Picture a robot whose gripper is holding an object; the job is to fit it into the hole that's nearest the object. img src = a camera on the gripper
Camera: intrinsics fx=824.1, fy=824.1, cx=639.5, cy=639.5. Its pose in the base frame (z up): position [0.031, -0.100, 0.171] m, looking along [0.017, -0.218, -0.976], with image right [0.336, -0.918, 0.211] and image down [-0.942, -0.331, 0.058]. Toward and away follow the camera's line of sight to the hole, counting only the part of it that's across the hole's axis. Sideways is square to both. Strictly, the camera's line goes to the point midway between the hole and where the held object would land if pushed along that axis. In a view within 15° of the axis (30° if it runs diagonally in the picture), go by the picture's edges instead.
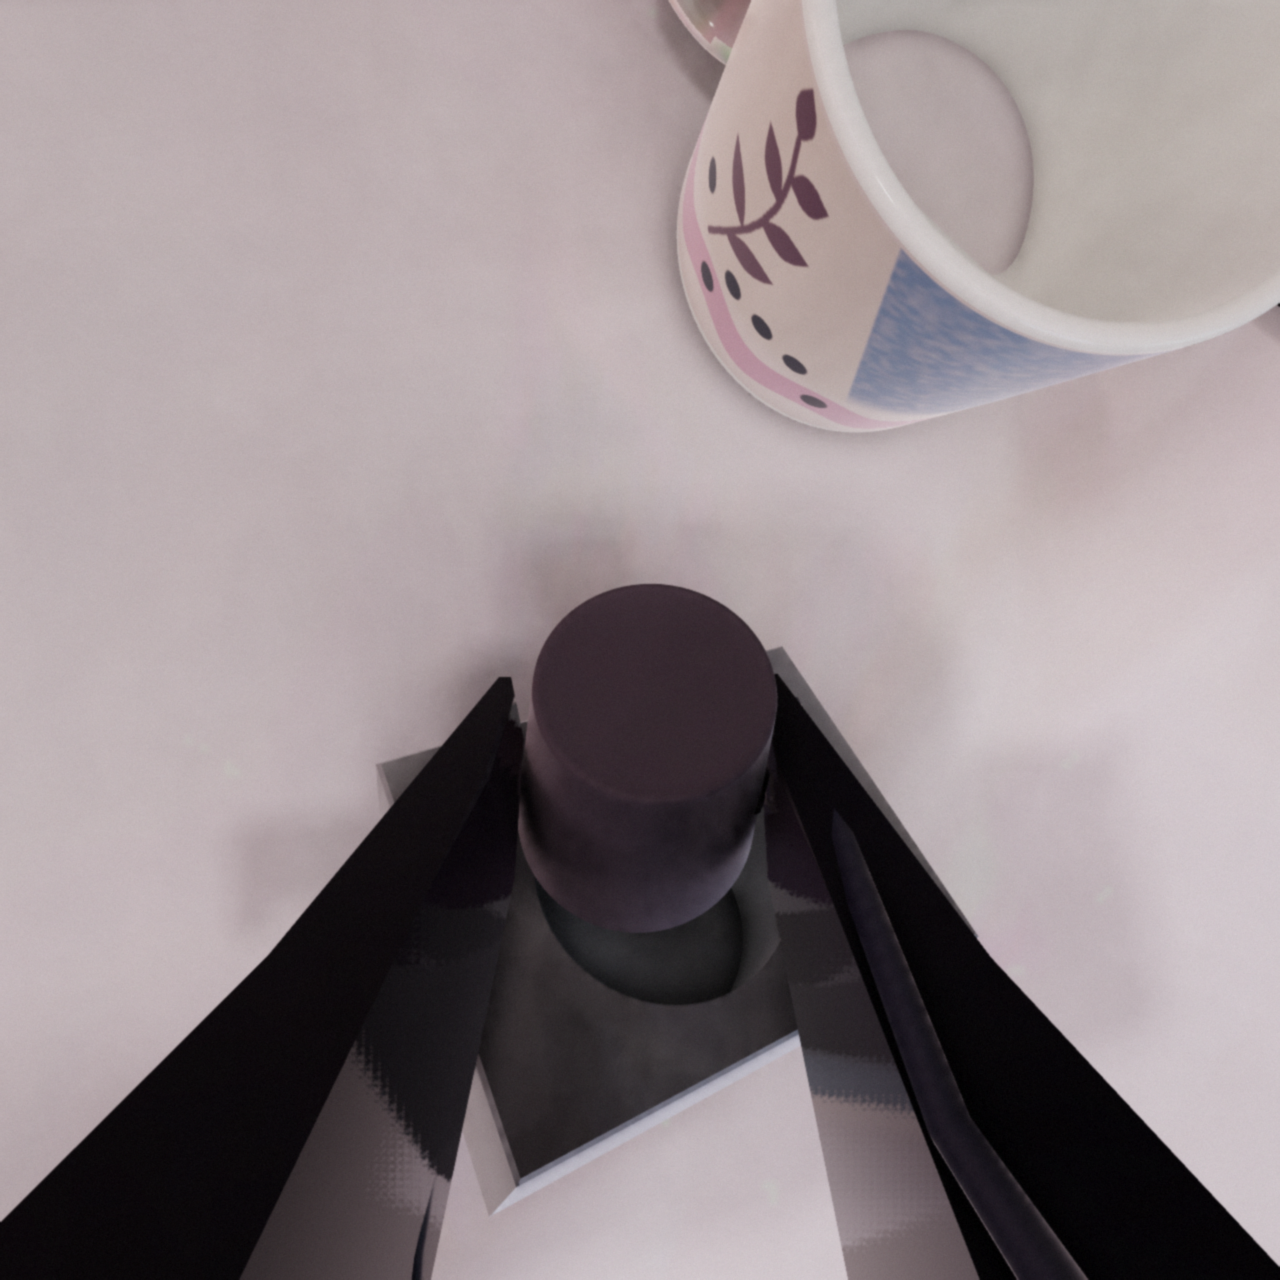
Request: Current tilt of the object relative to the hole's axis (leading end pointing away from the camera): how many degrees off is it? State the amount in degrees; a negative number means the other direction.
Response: 12
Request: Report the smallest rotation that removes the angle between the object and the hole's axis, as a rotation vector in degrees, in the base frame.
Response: [5, 10, -6]
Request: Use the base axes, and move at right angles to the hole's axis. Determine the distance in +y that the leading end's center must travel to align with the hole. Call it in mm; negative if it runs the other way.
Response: -6
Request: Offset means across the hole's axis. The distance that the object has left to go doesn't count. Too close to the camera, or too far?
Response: Too far.
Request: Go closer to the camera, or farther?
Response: Closer.
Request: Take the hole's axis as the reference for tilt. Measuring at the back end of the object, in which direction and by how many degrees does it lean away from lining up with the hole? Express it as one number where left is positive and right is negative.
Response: +4°
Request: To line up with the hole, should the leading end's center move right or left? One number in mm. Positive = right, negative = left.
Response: 6
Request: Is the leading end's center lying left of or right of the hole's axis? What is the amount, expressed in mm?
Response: 6 mm left
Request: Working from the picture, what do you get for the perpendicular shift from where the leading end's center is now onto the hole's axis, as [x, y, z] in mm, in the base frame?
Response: [-1.8, -5.6, 2.8]
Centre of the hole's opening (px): [665, 865]
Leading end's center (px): [636, 809]
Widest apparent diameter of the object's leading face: 237 px
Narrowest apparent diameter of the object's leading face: 229 px
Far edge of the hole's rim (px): [713, 767]
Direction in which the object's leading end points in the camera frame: [-0.05, 0.49, 0.87]
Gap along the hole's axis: 7 mm
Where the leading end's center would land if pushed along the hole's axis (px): [625, 834]
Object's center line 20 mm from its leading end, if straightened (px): [675, 723]
